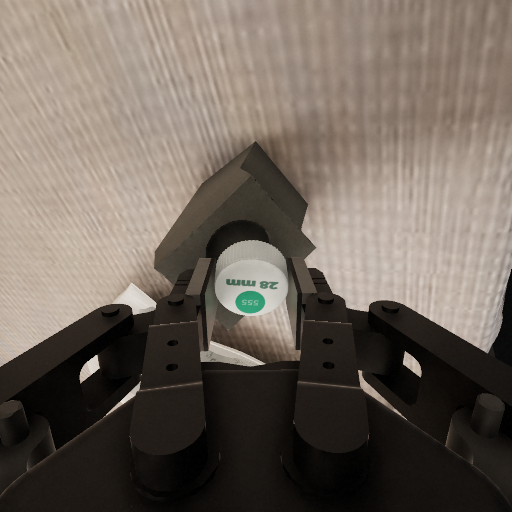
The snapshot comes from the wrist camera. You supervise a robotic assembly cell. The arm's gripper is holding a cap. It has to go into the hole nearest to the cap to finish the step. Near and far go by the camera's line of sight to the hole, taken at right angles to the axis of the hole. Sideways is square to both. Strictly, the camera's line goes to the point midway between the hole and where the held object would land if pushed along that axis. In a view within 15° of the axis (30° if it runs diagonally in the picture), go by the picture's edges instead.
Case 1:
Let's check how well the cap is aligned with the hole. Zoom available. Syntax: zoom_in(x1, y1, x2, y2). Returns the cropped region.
zoom_in(170, 180, 310, 320)
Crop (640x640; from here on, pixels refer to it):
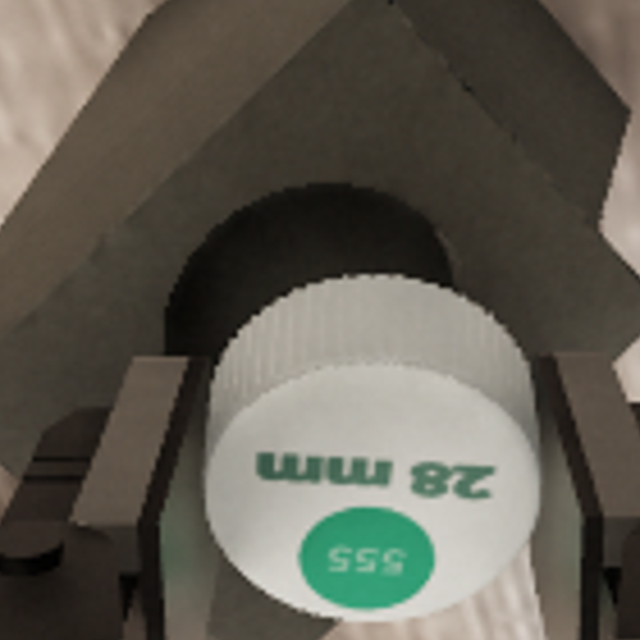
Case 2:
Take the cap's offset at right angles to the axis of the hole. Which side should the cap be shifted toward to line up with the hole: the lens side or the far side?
the lens side
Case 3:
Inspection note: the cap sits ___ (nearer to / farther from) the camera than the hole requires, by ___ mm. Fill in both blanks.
Farther from, 2.9 mm
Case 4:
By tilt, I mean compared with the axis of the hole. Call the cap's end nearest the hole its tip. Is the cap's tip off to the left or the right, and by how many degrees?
The right, 18°
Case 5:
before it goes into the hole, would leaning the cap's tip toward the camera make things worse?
yes
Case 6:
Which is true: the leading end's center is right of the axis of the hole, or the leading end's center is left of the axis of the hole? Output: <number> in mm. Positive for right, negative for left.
0.5
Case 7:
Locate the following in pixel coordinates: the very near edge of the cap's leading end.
[290, 290]
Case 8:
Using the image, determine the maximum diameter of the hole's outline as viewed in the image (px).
318
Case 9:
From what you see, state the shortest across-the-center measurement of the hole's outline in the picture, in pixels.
294
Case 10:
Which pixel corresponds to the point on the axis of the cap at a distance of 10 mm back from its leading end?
[373, 477]
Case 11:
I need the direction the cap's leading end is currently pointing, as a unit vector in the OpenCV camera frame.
[-0.02, -0.56, 0.83]
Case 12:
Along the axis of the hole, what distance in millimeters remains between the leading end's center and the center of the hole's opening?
15.2 mm
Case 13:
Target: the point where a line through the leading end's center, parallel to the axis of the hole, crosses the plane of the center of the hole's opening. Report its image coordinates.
[339, 358]
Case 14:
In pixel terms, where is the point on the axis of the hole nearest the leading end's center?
[353, 391]
